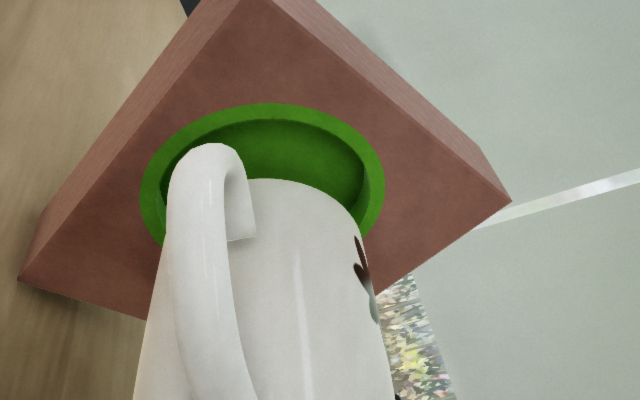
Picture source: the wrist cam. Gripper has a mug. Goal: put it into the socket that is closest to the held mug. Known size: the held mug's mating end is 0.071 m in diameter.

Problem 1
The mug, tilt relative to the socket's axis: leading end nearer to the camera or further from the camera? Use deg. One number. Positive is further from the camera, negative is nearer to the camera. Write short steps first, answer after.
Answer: Leading end at [265, 253]
50 mm back along its center line: [266, 380]
If it were straight, that would be at [276, 384]
The difference has a component of 5.3 px nearer to the camera
At about 1.6 px/mm, that's 5.3 / 1.6 = 3.3 mm
Its back end leans asin(3.3 / 50) = 4° that way, so its leading end points further from the camera
So: +4

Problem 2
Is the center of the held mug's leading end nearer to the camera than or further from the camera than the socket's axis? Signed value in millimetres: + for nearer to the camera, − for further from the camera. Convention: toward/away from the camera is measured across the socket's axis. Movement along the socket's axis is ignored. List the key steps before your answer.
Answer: Leading end at [265, 253], socket at [267, 206]
Gap along the axis ≈ 5.8 mm
Pushed straight in, it lands at [263, 241]
Its miss has a component of 34.5 px further from the camera
Scale that way ≈ 1.91 px/mm
Offset = 34.5 / 1.91 = 18.1 mm
So: -18.1

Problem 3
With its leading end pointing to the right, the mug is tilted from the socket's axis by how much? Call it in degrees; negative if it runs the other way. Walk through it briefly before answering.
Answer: Leading end at [265, 253]
50 mm back along its center line: [266, 380]
If it were straight, that would be at [276, 384]
The difference has a component of 9.6 px to the left
At about 3.48 px/mm, that's 9.6 / 3.48 = 2.8 mm
Its back end leans asin(2.8 / 50) = 3° that way, so its leading end points to the right
So: +3

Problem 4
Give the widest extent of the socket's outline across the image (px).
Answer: 214

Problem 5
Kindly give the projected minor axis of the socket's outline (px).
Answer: 153

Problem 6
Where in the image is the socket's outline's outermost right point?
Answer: [370, 196]

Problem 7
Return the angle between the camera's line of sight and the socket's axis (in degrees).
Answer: 45
